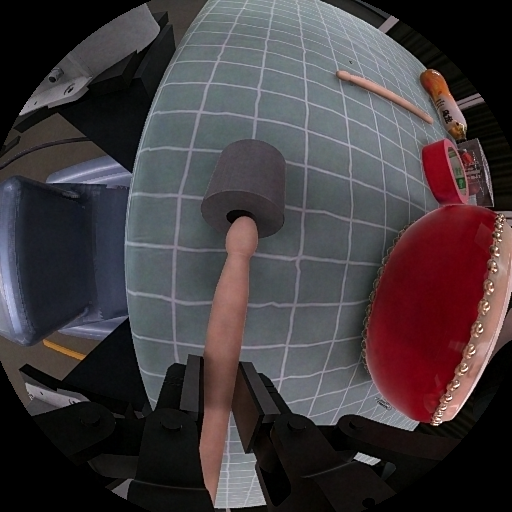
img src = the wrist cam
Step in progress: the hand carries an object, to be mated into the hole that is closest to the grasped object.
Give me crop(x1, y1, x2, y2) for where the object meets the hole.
crop(160, 150, 340, 330)
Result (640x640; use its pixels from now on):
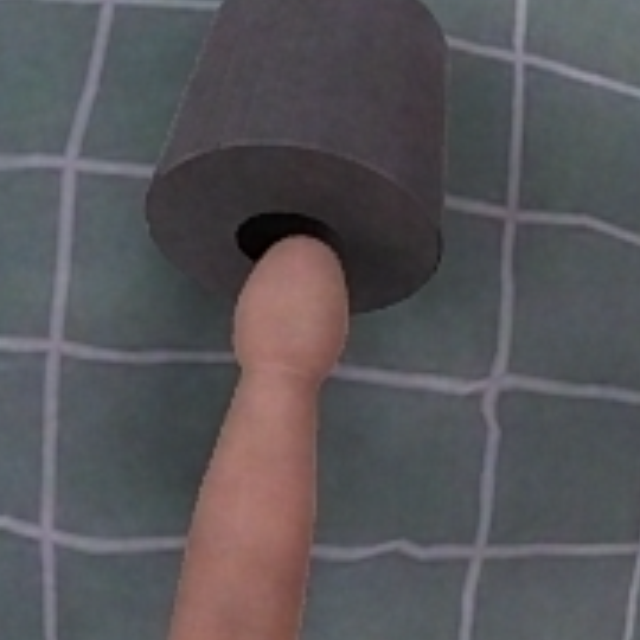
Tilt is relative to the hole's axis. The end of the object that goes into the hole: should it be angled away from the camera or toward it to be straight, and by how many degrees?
Away from the camera, 8.0°
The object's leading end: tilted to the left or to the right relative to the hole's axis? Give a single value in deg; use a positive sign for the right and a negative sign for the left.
1.3
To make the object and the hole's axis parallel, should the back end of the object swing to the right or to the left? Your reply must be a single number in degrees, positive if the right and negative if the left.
1.3
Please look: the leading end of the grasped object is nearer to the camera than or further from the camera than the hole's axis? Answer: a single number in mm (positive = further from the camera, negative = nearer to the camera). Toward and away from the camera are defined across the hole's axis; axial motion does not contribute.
-9.7
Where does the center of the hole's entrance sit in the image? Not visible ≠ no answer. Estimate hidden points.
x=290, y=245
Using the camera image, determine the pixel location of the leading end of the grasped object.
x=307, y=242
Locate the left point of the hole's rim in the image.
x=235, y=235
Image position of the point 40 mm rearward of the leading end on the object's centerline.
x=248, y=550
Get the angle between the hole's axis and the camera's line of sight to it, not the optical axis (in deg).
56.7°
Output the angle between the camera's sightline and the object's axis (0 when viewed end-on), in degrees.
64.2°
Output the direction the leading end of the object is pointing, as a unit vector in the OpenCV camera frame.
[0.16, -0.95, 0.26]
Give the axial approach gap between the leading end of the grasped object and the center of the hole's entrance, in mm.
5.4 mm
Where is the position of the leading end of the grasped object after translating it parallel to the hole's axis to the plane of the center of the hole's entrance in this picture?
x=313, y=209
